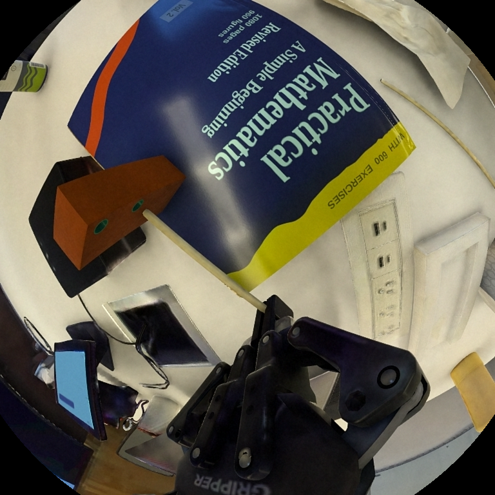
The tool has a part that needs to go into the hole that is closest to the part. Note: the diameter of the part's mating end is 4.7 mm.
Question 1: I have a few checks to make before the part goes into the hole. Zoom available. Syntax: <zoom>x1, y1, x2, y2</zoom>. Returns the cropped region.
<zoom>100, 170, 200, 270</zoom>
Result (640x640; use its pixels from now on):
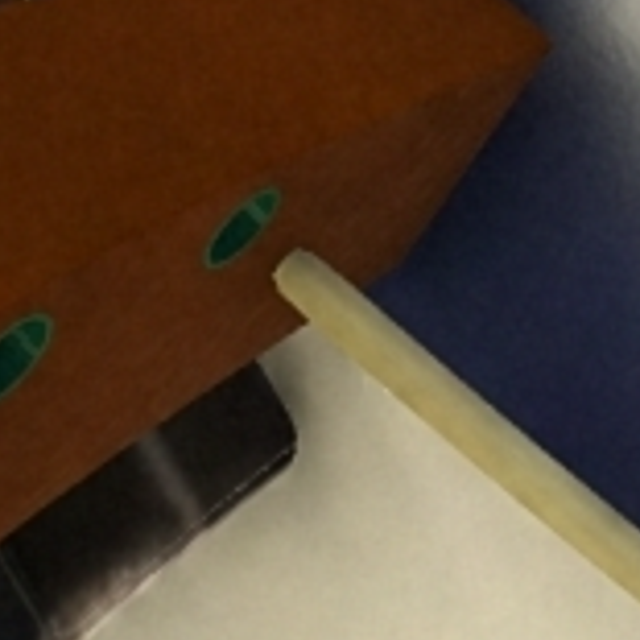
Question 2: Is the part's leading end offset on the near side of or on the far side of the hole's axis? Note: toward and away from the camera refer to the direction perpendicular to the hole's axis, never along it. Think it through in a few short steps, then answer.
Leading end at (286, 263), hole at (242, 228)
Gap along the axis ≈ 2.3 mm
Pushed straight in, it lands at (269, 246)
Its miss has a component of 31.7 px to the far side
Scale that way ≈ 3.64 px/mm
Offset = 31.7 / 3.64 = 8.7 mm
So: far side
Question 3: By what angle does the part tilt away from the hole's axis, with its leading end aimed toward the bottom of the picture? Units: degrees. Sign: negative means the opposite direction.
3
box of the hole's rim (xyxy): [209, 193, 275, 263]
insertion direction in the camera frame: [-0.71, -0.67, -0.20]
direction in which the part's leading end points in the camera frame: [-0.73, -0.64, -0.26]
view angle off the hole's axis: 71°
